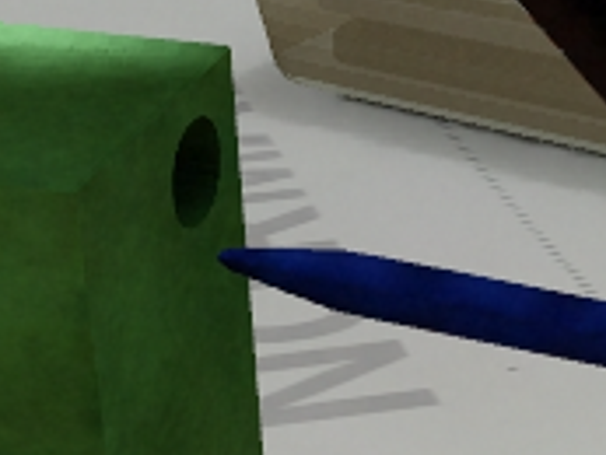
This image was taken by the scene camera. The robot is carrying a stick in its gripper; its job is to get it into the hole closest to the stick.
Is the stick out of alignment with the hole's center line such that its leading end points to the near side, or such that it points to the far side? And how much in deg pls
Near side, 10 deg
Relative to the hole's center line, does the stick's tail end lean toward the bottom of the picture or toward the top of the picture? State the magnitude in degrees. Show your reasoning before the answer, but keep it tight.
Leading end at (219, 256)
30 mm back along its center line: (514, 315)
If it were straight, that would be at (506, 296)
The difference has a component of 18.3 px toward the bottom of the picture
At about 10.42 px/mm, that's 18.3 / 10.42 = 1.8 mm
Its tail end leans asin(1.8 / 30) = 3° that way, so its leading end points toward the top of the picture
Final answer: Down, 3 deg
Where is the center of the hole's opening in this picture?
(196, 172)
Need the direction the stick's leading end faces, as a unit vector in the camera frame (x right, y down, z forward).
[-0.95, -0.20, 0.24]
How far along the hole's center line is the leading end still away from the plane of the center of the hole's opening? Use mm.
4.0 mm
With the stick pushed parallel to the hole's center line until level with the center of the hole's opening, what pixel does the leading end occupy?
(183, 251)
